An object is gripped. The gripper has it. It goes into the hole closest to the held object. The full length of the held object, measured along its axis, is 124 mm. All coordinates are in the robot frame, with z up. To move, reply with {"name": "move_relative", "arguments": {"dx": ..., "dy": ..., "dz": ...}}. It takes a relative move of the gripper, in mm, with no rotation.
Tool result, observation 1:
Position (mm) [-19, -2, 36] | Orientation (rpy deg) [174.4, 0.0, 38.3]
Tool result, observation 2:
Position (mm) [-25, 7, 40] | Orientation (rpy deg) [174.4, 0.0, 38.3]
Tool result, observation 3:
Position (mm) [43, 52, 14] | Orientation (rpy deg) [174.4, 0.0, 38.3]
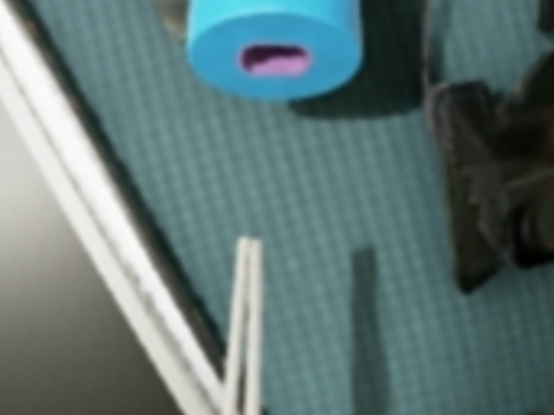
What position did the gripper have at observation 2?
[-25, 7, 40]
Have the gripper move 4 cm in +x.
{"name": "move_relative", "arguments": {"dx": 40, "dy": 0, "dz": 0}}
